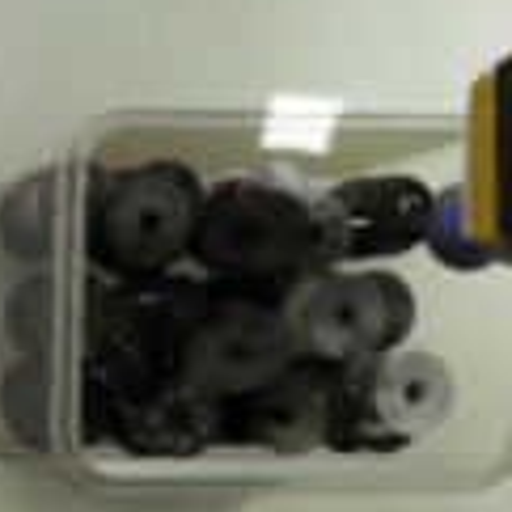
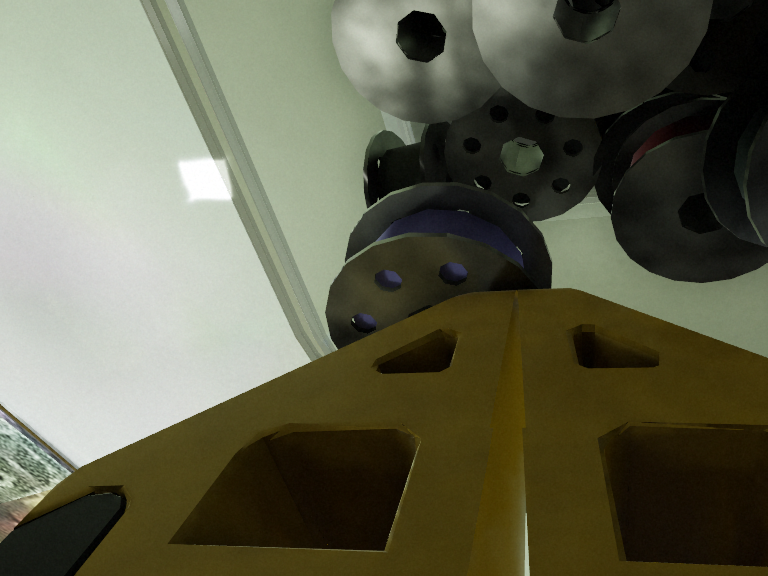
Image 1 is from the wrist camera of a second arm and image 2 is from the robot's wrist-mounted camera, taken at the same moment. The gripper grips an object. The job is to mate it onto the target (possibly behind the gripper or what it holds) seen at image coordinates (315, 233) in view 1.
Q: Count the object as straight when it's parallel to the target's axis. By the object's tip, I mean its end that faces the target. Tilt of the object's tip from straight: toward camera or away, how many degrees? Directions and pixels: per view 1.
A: Away, 4°

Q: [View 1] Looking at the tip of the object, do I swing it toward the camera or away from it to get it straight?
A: Toward

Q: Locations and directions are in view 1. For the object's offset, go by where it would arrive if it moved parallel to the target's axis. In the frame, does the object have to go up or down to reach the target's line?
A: It has to go up in the frame.

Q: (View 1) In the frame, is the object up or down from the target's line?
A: It's down from the line in the frame.

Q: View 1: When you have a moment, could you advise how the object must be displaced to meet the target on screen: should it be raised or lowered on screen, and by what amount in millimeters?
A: Raised, 4.4 mm

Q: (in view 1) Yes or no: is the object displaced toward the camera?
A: No

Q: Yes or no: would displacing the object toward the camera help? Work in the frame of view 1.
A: Yes
